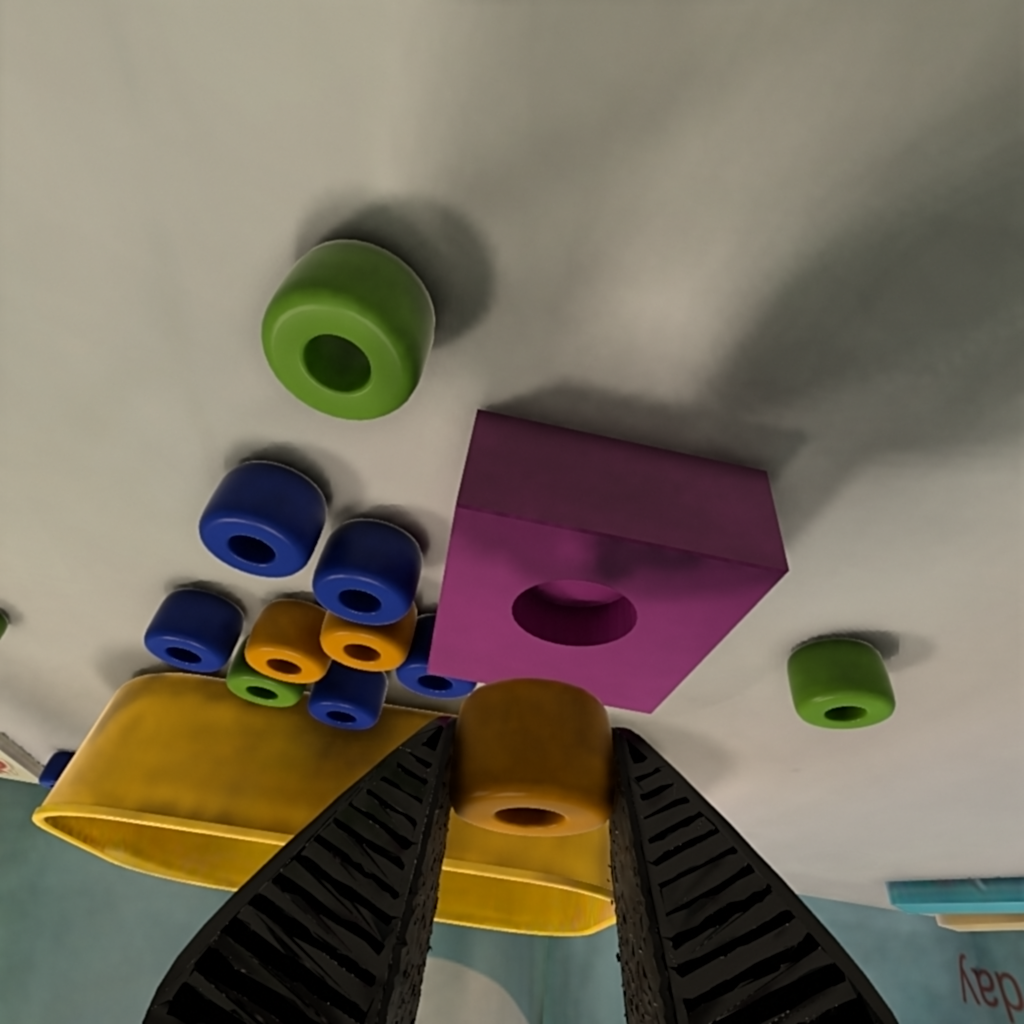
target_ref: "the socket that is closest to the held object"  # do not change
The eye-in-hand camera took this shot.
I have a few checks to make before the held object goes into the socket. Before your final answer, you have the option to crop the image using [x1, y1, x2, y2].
[210, 310, 760, 860]
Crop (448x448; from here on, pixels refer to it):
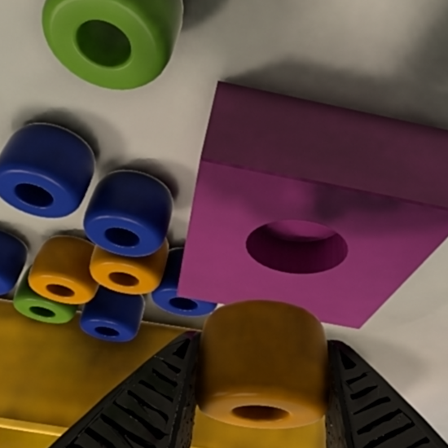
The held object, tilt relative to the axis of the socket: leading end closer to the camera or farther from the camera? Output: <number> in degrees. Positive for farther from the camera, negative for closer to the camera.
0
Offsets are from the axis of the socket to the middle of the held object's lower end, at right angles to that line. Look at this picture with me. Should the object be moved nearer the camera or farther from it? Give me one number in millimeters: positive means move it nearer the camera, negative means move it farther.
-13.8 mm
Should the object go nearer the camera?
No
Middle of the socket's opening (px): [296, 249]
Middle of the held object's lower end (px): [264, 322]
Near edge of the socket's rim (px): [299, 220]
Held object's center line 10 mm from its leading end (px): [262, 367]
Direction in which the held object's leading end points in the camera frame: [0.06, -0.75, 0.65]
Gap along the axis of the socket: 28.2 mm
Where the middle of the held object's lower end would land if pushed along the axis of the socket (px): [273, 219]
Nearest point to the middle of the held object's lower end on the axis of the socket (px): [291, 347]
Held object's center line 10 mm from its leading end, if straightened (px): [260, 367]
